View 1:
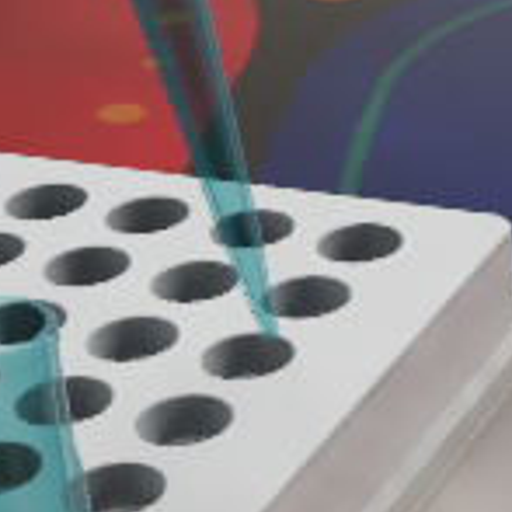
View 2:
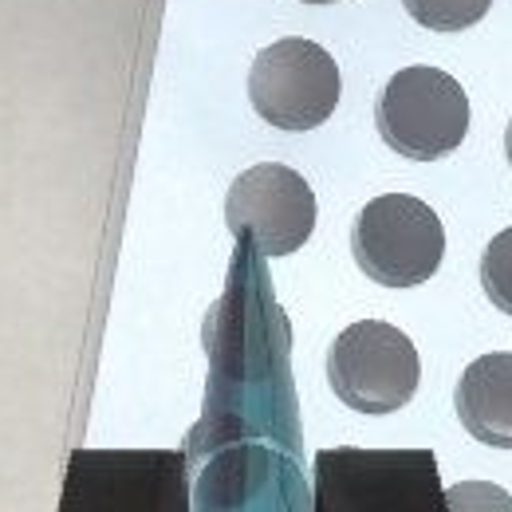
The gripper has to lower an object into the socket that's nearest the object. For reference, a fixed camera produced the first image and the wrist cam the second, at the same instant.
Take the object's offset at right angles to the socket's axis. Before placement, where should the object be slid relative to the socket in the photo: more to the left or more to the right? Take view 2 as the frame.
It should be slid more to the right.

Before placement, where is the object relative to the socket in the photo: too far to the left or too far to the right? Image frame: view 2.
It's too far to the left.

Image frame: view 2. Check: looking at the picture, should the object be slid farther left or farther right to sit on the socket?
Farther right

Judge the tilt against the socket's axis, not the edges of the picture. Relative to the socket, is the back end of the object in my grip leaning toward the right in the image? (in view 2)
Yes

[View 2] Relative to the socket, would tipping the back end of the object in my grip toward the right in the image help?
No

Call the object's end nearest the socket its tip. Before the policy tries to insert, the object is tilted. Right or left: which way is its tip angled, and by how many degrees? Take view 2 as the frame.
Left, 12.4 degrees

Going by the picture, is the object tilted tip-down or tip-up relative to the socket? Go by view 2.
tip-up

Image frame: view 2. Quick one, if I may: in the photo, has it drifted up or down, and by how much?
Down, 2 mm

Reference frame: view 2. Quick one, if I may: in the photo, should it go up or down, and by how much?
Up, 2 mm

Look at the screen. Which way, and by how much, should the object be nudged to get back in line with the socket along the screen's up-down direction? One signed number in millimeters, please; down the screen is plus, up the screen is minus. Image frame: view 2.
-2 mm
